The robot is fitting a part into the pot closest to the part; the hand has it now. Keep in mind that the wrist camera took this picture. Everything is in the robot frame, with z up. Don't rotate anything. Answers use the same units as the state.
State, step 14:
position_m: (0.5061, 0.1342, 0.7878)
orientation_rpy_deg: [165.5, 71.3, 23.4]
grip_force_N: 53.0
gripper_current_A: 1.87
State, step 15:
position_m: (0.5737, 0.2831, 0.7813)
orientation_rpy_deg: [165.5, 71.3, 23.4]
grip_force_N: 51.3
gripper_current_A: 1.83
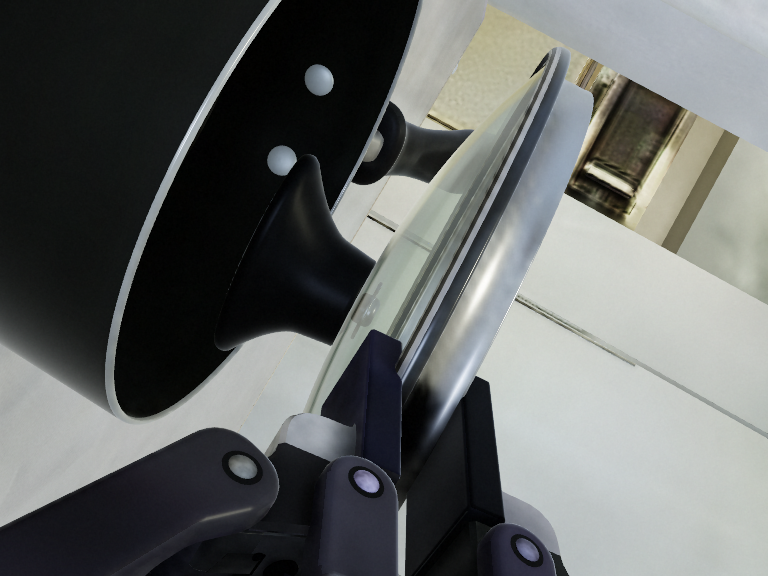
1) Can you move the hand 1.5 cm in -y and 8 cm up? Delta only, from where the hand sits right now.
(0.0000, -0.0150, 0.0800)

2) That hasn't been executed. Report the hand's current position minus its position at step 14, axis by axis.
(0.0676, 0.1489, -0.0065)

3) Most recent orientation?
[165.5, 71.3, 23.4]
